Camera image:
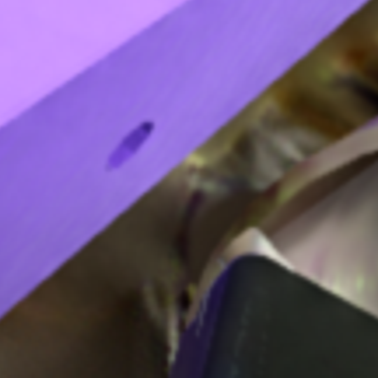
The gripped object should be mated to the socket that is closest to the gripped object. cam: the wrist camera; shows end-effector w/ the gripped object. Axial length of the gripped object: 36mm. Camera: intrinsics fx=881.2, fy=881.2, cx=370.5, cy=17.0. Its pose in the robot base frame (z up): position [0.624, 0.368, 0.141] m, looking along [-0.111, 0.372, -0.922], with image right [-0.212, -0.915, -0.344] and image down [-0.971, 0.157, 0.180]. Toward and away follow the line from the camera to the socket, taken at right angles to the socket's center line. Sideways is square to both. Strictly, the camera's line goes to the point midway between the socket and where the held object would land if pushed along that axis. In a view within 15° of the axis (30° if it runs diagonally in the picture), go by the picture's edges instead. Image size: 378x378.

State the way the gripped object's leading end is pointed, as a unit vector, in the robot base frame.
[0.76, 0.63, -0.15]
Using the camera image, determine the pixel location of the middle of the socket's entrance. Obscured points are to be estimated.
[129, 145]
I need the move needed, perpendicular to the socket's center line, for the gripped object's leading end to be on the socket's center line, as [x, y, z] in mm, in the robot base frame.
[0.9, -1.0, 1.3]
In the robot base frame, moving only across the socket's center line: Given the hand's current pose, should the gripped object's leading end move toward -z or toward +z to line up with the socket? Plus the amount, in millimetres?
+z, 1.3 mm
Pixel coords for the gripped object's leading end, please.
[237, 244]
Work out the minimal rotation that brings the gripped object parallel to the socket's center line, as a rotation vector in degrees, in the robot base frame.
[6, -6, 2]
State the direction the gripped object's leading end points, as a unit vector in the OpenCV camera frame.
[-0.69, -0.67, 0.29]
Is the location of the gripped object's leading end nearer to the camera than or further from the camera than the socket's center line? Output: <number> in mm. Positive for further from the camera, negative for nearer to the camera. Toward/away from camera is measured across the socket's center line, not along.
1.8
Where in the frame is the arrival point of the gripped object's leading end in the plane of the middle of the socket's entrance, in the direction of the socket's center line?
[131, 150]
